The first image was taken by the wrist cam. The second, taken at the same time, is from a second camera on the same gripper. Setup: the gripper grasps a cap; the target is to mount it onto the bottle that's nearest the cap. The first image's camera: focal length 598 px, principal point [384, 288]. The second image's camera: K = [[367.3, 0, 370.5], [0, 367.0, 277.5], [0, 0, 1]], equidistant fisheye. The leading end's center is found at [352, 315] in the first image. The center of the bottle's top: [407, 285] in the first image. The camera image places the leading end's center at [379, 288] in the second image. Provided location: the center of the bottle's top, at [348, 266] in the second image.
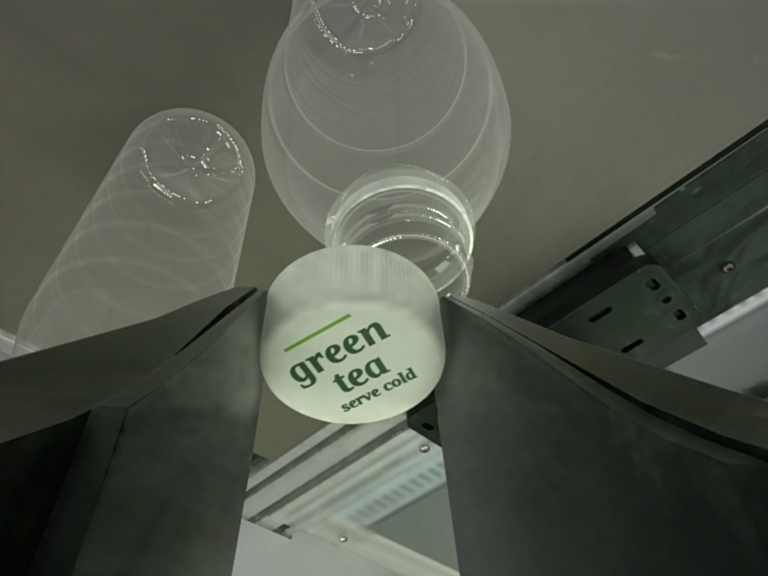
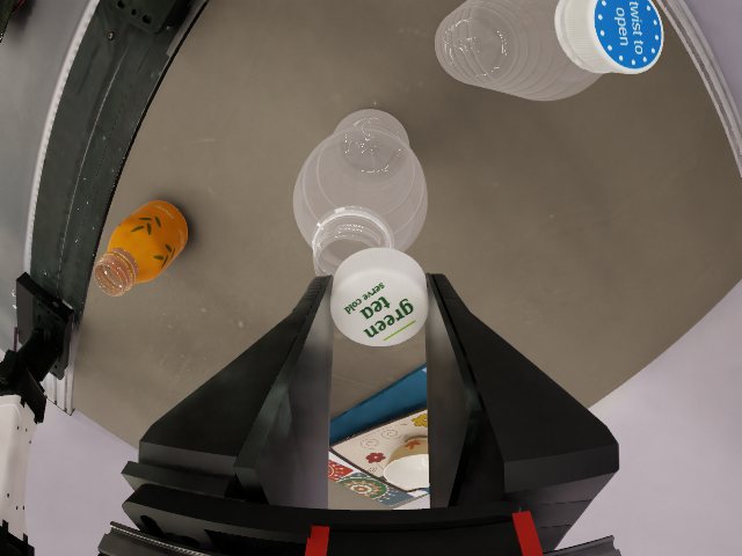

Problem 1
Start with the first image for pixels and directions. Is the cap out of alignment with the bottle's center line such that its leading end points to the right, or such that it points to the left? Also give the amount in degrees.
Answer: right, 1°
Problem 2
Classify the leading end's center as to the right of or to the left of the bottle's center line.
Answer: left
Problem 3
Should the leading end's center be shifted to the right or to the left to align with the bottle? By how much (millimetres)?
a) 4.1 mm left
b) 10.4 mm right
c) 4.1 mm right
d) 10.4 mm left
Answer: b
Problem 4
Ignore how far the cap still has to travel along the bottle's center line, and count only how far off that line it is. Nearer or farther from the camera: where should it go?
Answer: farther
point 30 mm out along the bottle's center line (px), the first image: [424, 409]
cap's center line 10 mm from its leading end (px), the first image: [353, 357]
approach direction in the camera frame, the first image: [-0.06, -0.64, 0.77]
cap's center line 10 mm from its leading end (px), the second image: [379, 307]
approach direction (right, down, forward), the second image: [0.04, -0.54, 0.84]
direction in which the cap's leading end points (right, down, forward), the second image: [0.02, -0.55, 0.84]
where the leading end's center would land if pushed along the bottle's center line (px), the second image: [380, 270]
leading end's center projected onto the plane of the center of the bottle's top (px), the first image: [351, 277]
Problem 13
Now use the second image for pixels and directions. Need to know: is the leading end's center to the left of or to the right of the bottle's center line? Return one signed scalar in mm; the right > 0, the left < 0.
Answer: 10.9
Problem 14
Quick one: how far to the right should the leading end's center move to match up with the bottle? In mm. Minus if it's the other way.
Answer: -10.9
